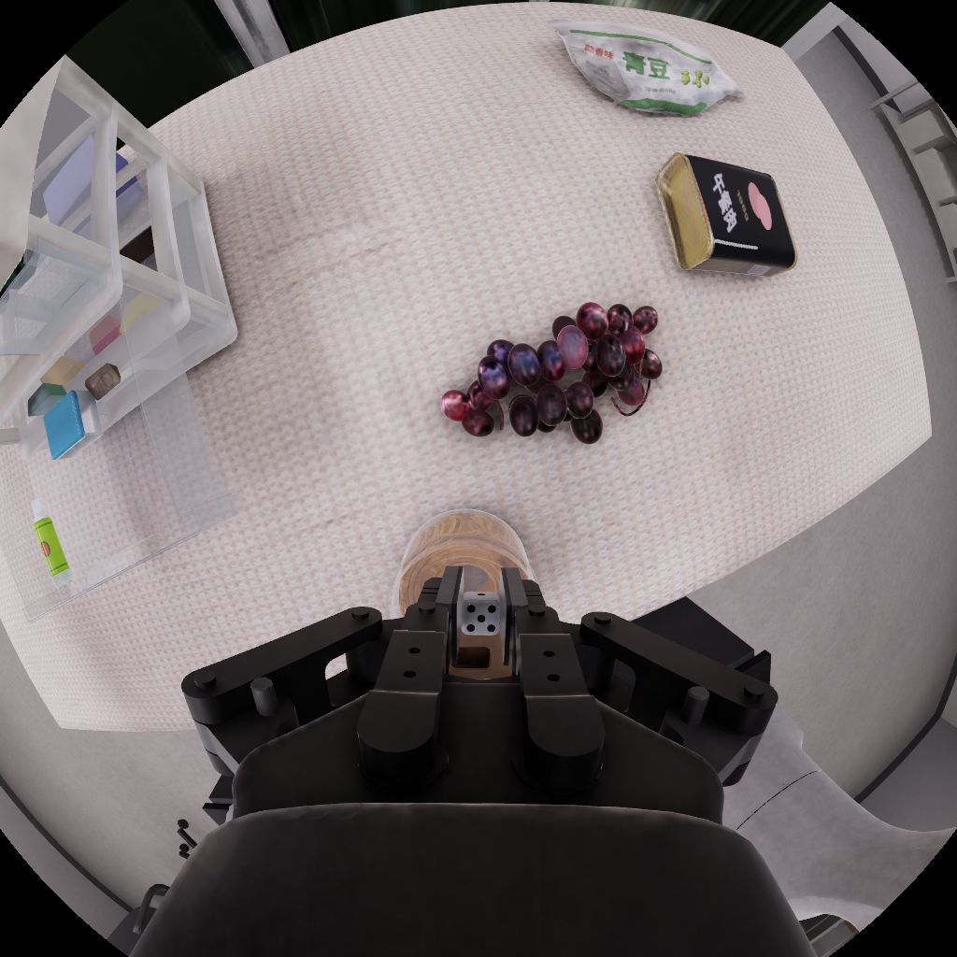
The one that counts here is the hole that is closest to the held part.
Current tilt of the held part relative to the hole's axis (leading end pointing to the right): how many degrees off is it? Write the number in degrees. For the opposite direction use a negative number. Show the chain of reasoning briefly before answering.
Leading end at (480, 630)
10 mm back along its center line: (480, 607)
If it were straight, that would be at (480, 608)
The difference has a component of 0.1 px to the right
At about 2.54 px/mm, that's 0.1 / 2.54 = 0.0 mm
Its rear end leans asin(0.0 / 10) = 0° that way
Answer: 0
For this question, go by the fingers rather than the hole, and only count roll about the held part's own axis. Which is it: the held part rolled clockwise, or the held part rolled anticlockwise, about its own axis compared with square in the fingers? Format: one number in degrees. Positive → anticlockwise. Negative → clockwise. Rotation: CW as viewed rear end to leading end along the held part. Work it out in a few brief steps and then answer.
Across its leading end, its midline runs from (462, 630) to (498, 630)
Square in the fingers, that would run from (462, 630) to (498, 631)
So it's rolled about 2° anticlockwise
Answer: +2
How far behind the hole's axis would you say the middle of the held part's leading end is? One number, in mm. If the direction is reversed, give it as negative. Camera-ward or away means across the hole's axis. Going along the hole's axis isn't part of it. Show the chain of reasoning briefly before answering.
Leading end at (480, 630), hole at (471, 657)
Gap along the axis ≈ 10.2 mm
Pushed straight in, it lands at (479, 651)
Its miss has a component of 5.6 px away from the viewer
Scale that way ≈ 1.29 px/mm
Offset = 5.6 / 1.29 = 4.3 mm
Answer: +4.3
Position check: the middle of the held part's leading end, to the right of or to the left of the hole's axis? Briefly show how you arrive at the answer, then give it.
Leading end at (480, 630), hole at (471, 657)
Gap along the axis ≈ 10.2 mm
Pushed straight in, it lands at (479, 651)
Its miss has a component of 8.5 px to the right
Scale that way ≈ 2.47 px/mm
Offset = 8.5 / 2.47 = 3.4 mm
Answer: Right
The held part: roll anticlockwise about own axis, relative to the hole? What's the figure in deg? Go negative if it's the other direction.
-2
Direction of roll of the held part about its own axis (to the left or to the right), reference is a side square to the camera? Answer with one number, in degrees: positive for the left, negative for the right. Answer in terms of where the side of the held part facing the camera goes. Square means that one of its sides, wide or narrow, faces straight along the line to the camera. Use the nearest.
-2
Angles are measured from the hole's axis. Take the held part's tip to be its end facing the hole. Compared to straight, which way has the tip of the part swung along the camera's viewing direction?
Toward the camera
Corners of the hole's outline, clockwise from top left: (451, 647), (489, 646), (492, 667), (451, 668)
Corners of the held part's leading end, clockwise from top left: (462, 624), (496, 625), (499, 637), (461, 636)
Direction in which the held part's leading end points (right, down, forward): [-0.02, 1.00, -0.03]
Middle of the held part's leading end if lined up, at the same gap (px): (471, 635)
